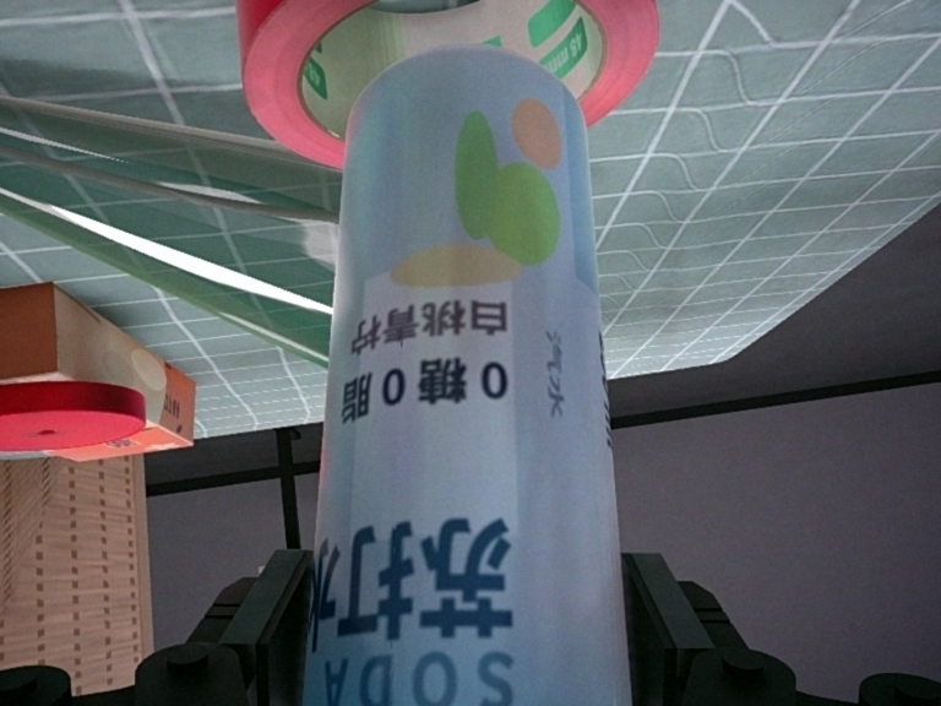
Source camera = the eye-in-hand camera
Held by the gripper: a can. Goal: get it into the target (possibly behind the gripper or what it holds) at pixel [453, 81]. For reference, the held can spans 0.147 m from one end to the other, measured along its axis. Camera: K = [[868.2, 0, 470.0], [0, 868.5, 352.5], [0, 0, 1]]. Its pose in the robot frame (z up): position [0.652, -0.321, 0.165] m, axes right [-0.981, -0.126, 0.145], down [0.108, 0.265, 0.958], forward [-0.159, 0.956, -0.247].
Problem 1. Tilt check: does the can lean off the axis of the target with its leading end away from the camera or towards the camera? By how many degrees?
Away, 12°
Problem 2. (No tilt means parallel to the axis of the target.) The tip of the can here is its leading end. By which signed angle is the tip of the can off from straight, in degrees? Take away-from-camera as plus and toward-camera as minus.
+12°
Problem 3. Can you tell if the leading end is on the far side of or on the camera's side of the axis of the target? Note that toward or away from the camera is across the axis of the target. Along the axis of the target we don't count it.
Camera's side
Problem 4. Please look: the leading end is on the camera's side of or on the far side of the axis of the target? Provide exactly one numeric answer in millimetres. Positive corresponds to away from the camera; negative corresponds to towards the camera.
-18.6
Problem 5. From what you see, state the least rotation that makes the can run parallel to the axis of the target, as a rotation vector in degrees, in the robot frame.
[-11, -10, 0]
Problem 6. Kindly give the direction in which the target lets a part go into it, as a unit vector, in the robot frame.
[0.00, 0.00, -1.00]
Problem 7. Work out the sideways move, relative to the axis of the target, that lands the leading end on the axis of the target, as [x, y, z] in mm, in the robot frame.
[-2.0, 18.5, 0.0]
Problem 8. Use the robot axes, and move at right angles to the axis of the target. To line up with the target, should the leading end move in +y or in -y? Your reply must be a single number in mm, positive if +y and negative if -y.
18.5
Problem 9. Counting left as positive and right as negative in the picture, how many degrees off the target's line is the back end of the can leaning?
7°
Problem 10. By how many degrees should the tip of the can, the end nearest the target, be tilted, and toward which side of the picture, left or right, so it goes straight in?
7° to the left
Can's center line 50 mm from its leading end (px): (466, 314)
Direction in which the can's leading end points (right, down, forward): [0.00, -0.90, 0.44]
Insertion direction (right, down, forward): [-0.15, -0.96, 0.25]
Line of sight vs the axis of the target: 58°
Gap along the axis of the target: 19.9 mm
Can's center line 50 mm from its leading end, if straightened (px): (501, 330)
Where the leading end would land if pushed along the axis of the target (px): (453, 35)
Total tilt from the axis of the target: 14°
